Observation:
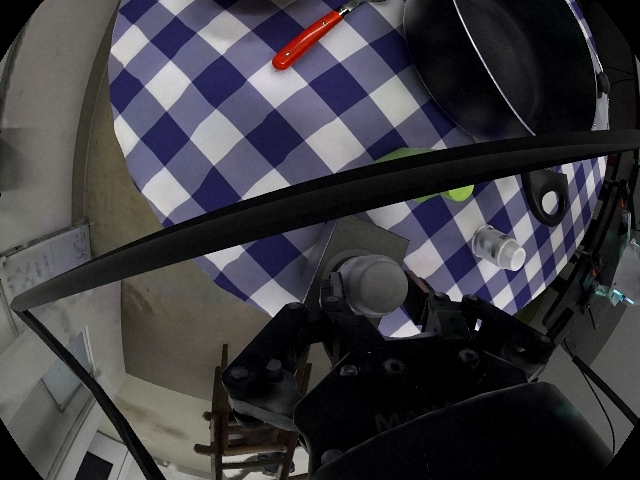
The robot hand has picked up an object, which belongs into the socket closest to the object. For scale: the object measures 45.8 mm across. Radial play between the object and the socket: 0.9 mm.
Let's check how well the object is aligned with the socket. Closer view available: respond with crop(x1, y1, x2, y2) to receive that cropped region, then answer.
crop(310, 210, 440, 340)
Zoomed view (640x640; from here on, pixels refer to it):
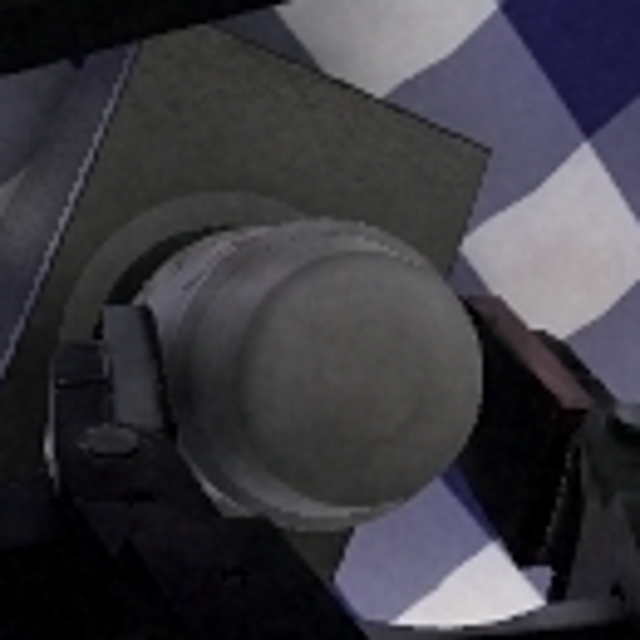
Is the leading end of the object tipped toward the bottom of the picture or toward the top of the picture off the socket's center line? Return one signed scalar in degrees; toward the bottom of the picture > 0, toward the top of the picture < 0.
1
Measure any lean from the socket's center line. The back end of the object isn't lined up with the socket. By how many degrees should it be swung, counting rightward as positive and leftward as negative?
+5°
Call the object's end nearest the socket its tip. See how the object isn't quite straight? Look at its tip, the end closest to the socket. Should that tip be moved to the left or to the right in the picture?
Left
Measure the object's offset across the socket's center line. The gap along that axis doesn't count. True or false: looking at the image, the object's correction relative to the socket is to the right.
False
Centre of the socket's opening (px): [226, 360]
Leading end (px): [257, 366]
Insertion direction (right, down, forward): [-0.10, 0.13, 0.99]
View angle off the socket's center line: 14°
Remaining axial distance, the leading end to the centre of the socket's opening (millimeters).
Unclear from nearly end-on: roughly 8 to 30 mm. A side view would settle it.
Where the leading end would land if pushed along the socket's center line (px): [238, 363]
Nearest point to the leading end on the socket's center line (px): [245, 363]
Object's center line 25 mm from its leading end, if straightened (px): [302, 374]
